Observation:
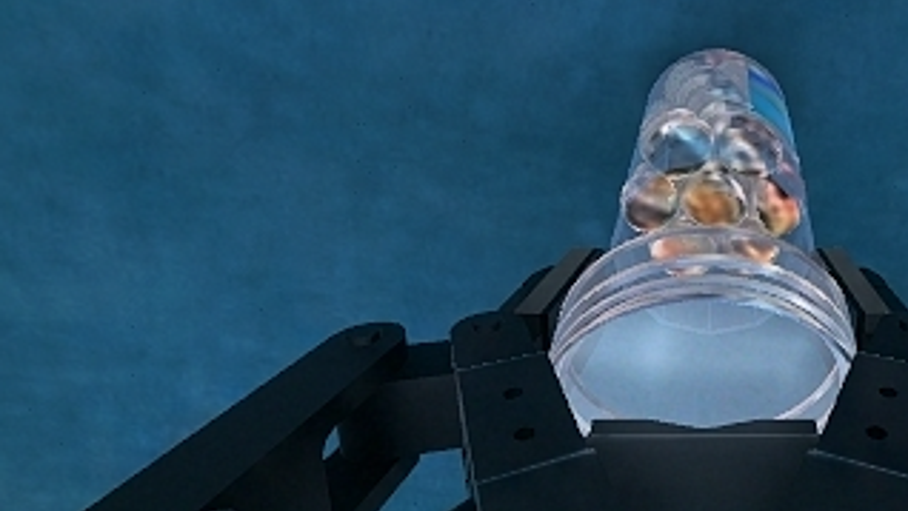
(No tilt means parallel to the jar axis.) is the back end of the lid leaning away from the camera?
yes
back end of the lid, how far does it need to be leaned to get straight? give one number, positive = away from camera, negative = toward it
-9°
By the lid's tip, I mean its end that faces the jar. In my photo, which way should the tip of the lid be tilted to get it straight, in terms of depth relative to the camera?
Away from the camera
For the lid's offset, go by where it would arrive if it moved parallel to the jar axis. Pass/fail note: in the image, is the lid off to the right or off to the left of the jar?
Off to the left
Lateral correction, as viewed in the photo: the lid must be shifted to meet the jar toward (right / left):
Right
